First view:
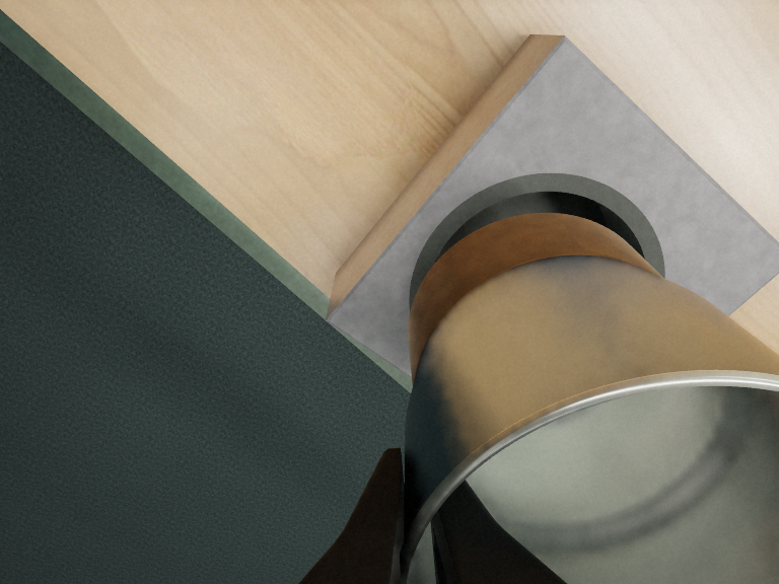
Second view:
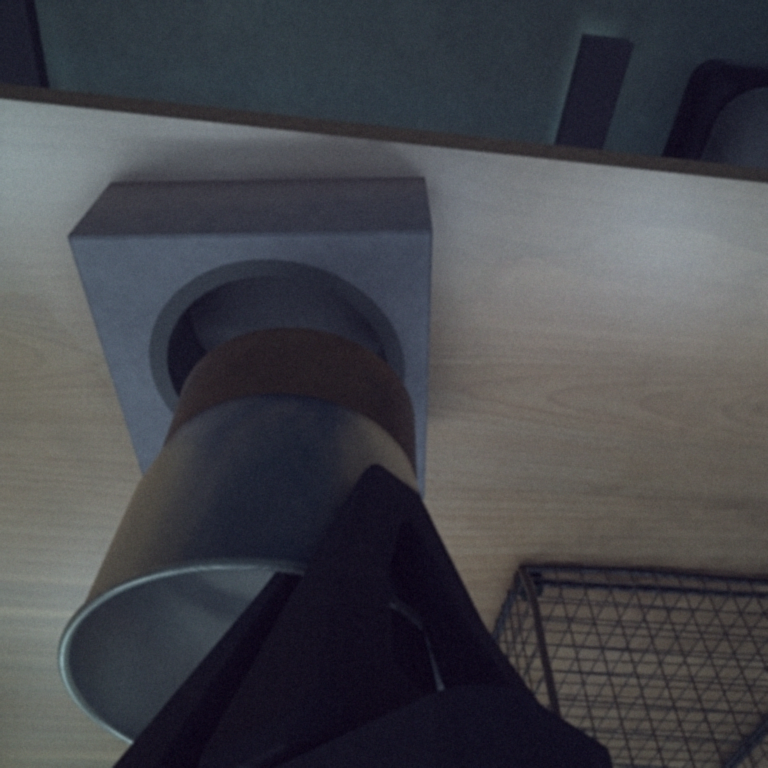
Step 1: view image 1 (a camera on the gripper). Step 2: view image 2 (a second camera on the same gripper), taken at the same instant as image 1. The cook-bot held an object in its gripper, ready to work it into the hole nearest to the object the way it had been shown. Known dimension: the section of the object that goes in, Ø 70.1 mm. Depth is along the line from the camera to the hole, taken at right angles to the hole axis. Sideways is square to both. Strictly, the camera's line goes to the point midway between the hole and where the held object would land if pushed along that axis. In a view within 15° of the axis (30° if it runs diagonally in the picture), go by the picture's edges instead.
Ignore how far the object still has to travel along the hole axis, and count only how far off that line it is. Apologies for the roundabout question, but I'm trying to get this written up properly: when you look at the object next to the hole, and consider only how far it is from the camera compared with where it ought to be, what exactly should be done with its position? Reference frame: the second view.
Move it farther from the camera

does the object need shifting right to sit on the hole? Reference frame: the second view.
no

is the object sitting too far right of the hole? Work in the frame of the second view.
yes

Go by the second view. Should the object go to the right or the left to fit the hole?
It should go to the left.
